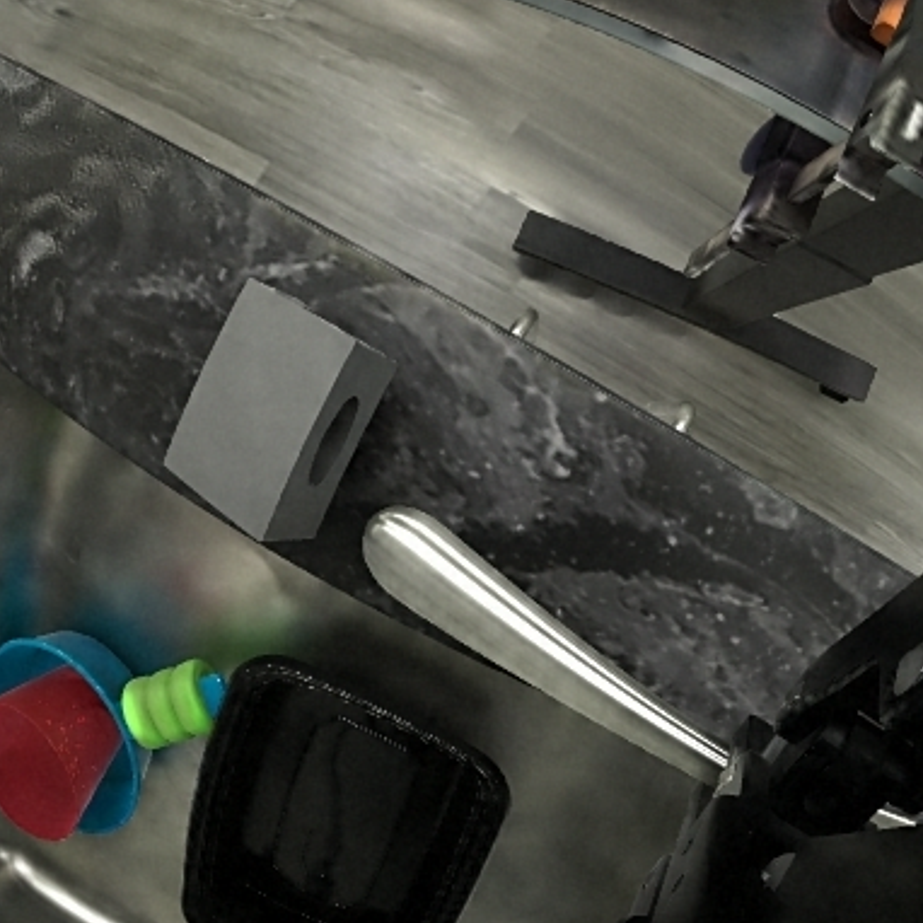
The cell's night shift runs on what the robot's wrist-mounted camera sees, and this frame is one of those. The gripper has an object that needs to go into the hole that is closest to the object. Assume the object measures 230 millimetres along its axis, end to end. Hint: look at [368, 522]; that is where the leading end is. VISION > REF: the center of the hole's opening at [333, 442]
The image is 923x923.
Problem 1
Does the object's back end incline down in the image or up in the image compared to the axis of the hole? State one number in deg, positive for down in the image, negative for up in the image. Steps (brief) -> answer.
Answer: Leading end at [368, 522]
50 mm back along its center line: [541, 650]
If it were straight, that would be at [550, 634]
The difference has a component of 18.3 px down in the image
At about 4.53 px/mm, that's 18.3 / 4.53 = 4.0 mm
Its back end leans asin(4.0 / 50) = 5° that way, so its leading end points up in the image
Final answer: 5
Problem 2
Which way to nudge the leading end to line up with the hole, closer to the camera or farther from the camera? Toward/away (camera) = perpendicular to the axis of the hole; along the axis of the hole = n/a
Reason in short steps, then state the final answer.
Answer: Leading end at [368, 522], hole at [333, 442]
Gap along the axis ≈ 13.0 mm
Pushed straight in, it lands at [328, 495]
Its miss has a component of 23.4 px farther from the camera
Scale that way ≈ 2.02 px/mm
Offset = 23.4 / 2.02 = 11.6 mm
Final answer: Closer
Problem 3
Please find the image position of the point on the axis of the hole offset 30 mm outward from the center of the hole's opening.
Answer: [436, 507]
